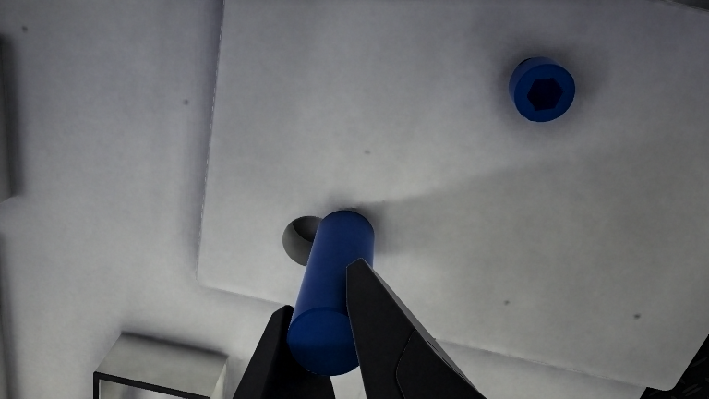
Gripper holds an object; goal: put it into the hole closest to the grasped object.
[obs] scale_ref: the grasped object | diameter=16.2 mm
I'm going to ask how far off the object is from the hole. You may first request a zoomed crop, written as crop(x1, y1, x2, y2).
crop(200, 109, 490, 399)
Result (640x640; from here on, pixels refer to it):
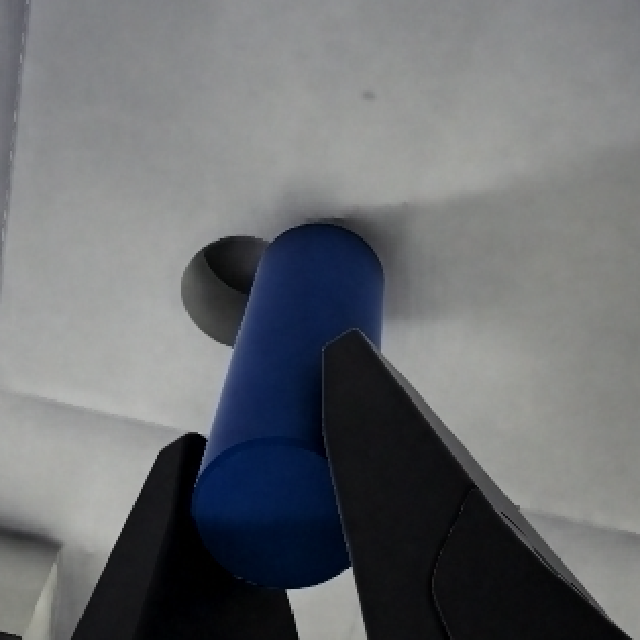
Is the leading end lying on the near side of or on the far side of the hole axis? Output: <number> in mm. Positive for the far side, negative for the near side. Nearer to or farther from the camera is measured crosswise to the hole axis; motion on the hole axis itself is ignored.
-6
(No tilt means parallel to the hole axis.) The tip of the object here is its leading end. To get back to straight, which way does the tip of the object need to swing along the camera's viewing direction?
Toward the camera
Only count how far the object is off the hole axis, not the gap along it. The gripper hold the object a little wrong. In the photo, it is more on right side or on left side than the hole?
Right side
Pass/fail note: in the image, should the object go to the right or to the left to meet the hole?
To the left
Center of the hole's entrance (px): (246,294)
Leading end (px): (320,281)
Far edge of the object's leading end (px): (306,336)
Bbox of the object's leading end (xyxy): [256, 221, 384, 338]
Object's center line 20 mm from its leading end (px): (307,358)
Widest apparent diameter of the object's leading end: 128 px
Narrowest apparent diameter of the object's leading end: 115 px
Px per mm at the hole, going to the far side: 6.6
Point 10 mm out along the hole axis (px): (233,336)
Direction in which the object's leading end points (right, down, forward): [0.06, -0.37, 0.93]
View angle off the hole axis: 32°
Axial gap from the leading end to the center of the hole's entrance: 2 mm
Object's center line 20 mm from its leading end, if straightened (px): (302,370)
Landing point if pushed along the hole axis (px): (321,274)
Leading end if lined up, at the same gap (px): (243,301)
